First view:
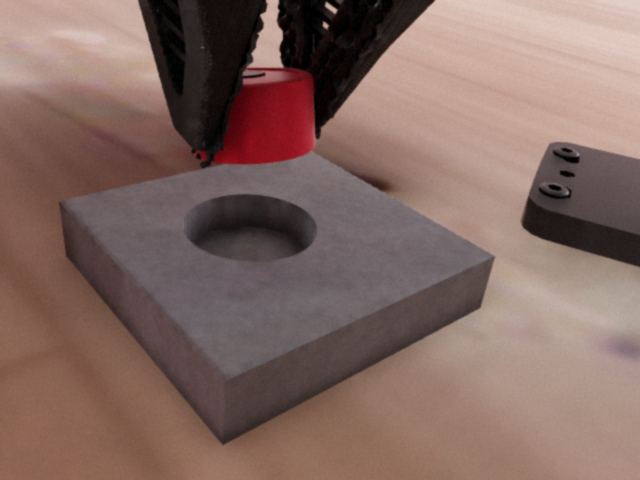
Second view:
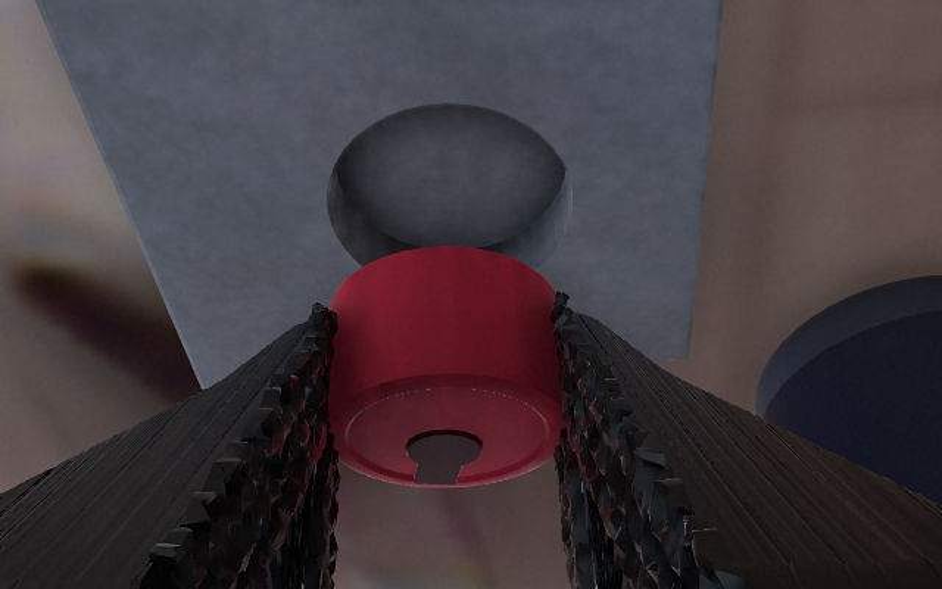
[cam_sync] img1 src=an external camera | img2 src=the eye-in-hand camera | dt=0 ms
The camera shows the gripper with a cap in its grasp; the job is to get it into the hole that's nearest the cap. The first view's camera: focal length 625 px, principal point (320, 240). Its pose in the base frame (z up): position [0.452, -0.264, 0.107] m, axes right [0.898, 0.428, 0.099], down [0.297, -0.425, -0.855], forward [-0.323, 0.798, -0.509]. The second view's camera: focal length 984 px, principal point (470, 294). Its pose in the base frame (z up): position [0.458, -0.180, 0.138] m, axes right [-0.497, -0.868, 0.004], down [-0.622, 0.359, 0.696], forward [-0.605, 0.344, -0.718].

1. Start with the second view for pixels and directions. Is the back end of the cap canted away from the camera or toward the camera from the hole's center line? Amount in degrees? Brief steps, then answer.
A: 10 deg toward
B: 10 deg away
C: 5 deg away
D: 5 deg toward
Leading end at (444, 316)
10 mm back along its center line: (446, 378)
If it were straight, that would be at (443, 370)
The difference has a component of 9.1 px away from the camera
At about 5.03 px/mm, that's 9.1 / 5.03 = 1.8 mm
Its back end leans asin(1.8 / 10) = 10° that way, so its leading end points toward the camera
Final answer: B

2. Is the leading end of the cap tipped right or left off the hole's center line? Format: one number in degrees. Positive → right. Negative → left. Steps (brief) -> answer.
Leading end at (444, 316)
10 mm back along its center line: (446, 378)
If it were straight, that would be at (443, 370)
The difference has a component of 2.6 px right
At about 7.6 px/mm, that's 2.6 / 7.6 = 0.3 mm
Its back end leans asin(0.3 / 10) = 2° that way, so its leading end points left
Final answer: -2

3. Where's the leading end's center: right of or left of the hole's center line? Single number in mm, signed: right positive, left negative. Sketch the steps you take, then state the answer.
Leading end at (444, 316), hole at (450, 208)
Gap along the axis ≈ 23.1 mm
Pushed straight in, it lands at (447, 210)
Its miss has a component of 2.7 px left
Scale that way ≈ 6.46 px/mm
Offset = 2.7 / 6.46 = 0.4 mm
Final answer: -0.4

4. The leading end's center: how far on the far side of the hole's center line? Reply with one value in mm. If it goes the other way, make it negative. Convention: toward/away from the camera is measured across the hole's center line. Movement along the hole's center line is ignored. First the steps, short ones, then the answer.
The second view: leading end at (444, 316), hole at (450, 208)
The first view: leading end at (255, 148), hole at (250, 224)
Let g be the gap along the axis, d the offset away from the second view's camera, and s the offset to the right in the second view
s ≈ -0.4 mm
In the second view it looks 14.9 mm out along the axis: 0.63 g + 0.78 d = 14.9
In the first view it looks 20.3 mm out along the axis: 0.87 g + 0.43 d - 0.24 s = 20.3
Solving: g = 22.9 mm, d = 0.6 mm
Final answer: 0.6
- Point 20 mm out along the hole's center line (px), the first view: (254, 159)
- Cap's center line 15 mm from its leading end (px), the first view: (251, 91)
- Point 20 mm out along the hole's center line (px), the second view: (448, 298)
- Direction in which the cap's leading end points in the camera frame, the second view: [-0.03, -0.82, 0.58]
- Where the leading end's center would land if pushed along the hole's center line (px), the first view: (251, 223)

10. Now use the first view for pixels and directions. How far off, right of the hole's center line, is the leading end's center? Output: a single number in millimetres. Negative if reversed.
0.2
